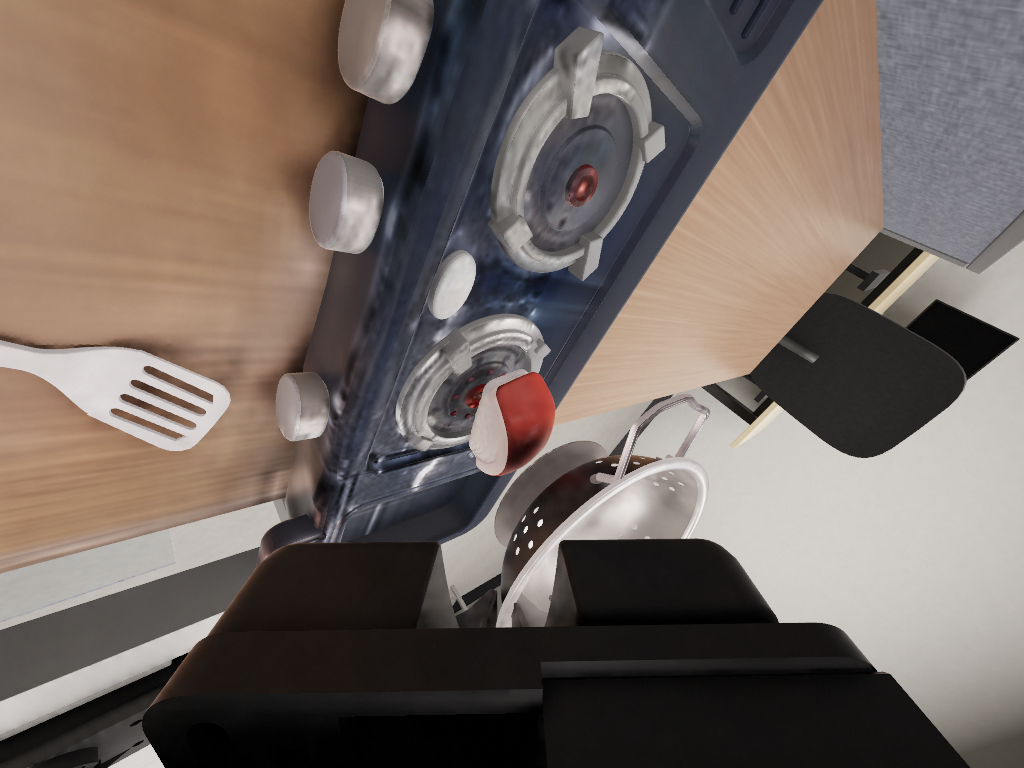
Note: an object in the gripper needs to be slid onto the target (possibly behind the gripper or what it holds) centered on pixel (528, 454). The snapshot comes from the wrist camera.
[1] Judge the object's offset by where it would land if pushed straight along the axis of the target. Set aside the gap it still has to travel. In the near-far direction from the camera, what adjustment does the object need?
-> Move it nearer the camera.

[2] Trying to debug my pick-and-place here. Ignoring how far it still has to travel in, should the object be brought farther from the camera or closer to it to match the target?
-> Closer

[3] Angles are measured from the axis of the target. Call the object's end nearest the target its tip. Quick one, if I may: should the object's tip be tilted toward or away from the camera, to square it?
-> Toward

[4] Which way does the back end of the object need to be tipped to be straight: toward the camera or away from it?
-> The back end needs to be tipped away from the camera.

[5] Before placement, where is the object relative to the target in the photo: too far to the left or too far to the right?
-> It's too far to the left.

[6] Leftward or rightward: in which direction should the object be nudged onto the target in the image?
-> Rightward
